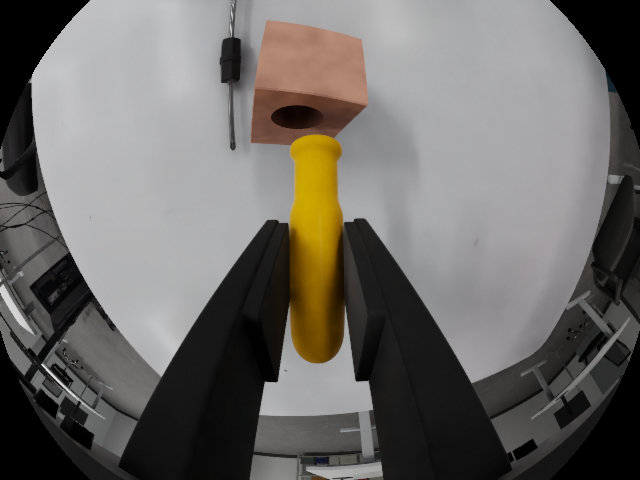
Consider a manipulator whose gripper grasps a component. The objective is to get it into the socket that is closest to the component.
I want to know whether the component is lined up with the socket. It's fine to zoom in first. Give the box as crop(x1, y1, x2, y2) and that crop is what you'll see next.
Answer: crop(240, 20, 600, 380)
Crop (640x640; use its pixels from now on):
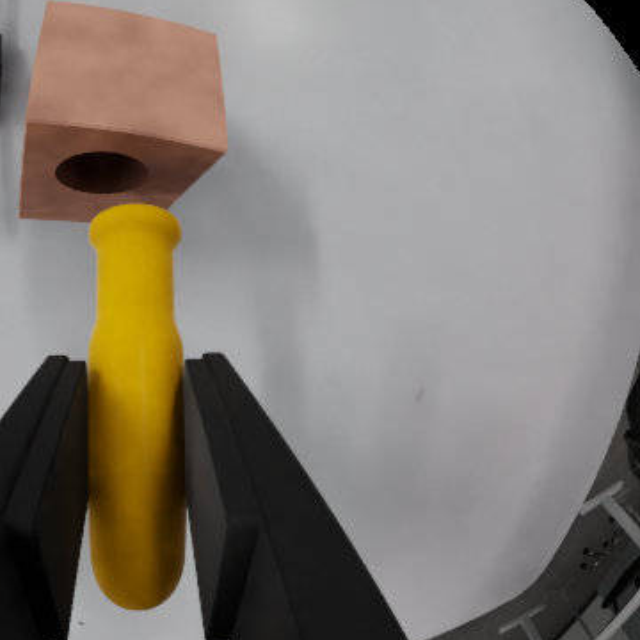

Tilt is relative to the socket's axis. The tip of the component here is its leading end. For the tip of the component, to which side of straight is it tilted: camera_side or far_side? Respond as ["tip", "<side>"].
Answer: ["tip", "far_side"]

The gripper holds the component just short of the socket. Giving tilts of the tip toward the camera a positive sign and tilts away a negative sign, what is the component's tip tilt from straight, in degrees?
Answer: -10°

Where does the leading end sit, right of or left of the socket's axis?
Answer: right

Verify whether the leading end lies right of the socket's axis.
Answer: yes

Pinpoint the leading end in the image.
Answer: (135, 225)

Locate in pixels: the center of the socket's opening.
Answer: (101, 174)

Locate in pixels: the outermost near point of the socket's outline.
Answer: (100, 151)

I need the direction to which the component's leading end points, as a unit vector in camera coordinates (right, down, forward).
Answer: [-0.01, -0.99, 0.13]

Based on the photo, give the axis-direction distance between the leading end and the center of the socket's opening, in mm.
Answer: 12 mm

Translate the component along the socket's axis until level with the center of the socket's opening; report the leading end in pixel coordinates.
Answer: (135, 174)

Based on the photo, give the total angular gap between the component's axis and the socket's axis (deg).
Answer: 10°
